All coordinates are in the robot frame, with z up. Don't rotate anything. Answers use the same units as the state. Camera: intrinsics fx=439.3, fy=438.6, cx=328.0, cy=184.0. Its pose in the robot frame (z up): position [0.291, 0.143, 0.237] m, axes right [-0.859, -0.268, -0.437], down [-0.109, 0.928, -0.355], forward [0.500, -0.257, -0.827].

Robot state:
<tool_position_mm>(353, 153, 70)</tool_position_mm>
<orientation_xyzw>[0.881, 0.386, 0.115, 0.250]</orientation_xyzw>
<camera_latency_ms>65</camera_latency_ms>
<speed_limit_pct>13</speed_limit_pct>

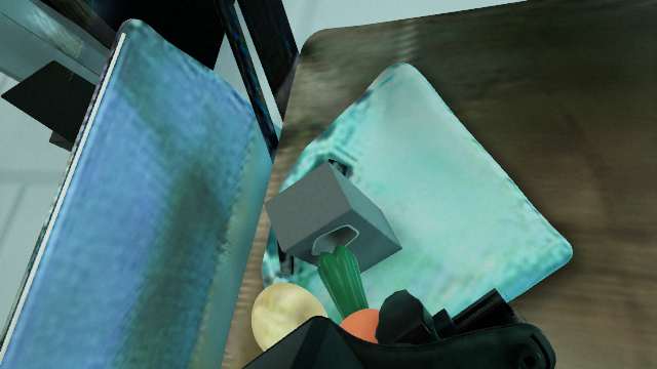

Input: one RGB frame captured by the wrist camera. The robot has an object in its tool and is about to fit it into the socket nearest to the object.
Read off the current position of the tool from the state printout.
(353, 153, 70)
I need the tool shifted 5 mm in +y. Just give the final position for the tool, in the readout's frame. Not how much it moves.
(353, 158, 70)
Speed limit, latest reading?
13%
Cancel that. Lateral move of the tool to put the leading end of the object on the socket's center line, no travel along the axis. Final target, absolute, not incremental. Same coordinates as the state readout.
(351, 151, 69)
